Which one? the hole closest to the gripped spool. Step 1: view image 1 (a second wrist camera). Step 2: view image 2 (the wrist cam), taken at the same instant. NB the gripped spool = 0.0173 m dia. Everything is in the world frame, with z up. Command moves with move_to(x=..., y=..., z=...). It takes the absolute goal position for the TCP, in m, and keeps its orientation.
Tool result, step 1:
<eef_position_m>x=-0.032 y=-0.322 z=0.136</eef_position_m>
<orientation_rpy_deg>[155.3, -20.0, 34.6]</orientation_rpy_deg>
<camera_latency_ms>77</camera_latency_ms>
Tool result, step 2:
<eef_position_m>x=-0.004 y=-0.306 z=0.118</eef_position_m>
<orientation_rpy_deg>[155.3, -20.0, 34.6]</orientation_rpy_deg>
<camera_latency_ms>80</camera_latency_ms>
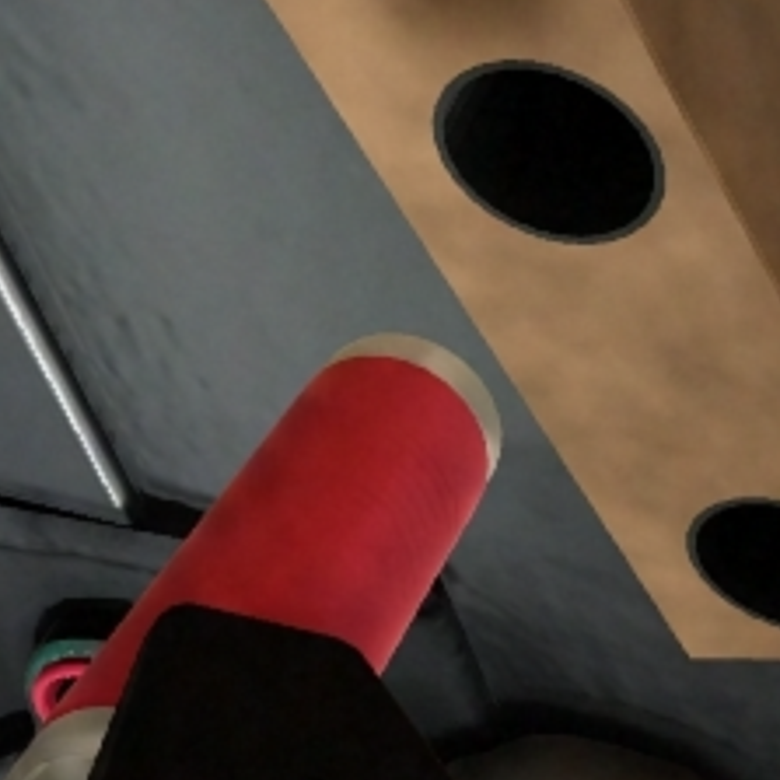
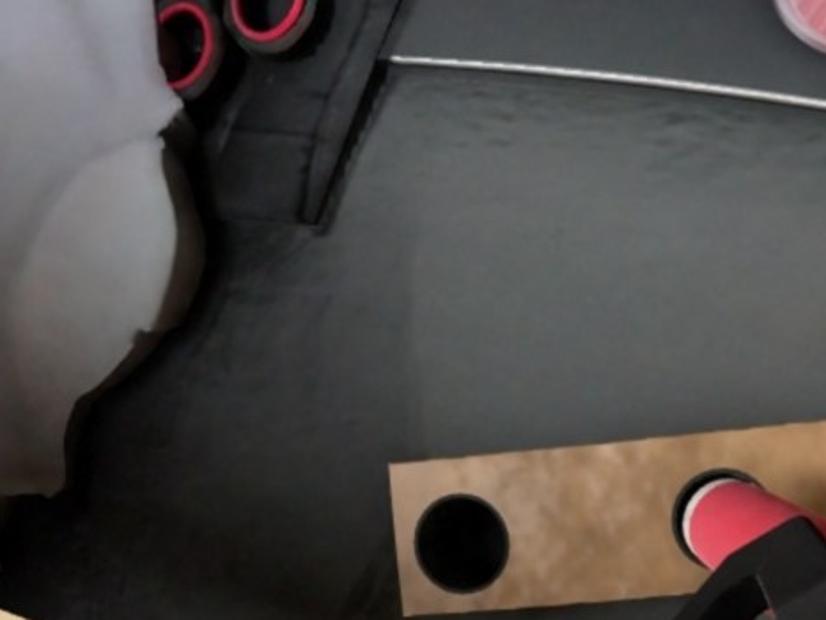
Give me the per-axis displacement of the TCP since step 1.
x=0.028 y=0.016 z=-0.018
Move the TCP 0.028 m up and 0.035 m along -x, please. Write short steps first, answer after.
Now at x=-0.004 y=-0.306 z=0.118
Move by x=-0.035 y=0.000 z=0.028
x: -0.004 - 0.035 = -0.039
y: -0.306 + 0.000 = -0.306
z: 0.118 + 0.028 = 0.146
=> move_to(x=-0.039, y=-0.306, z=0.146)
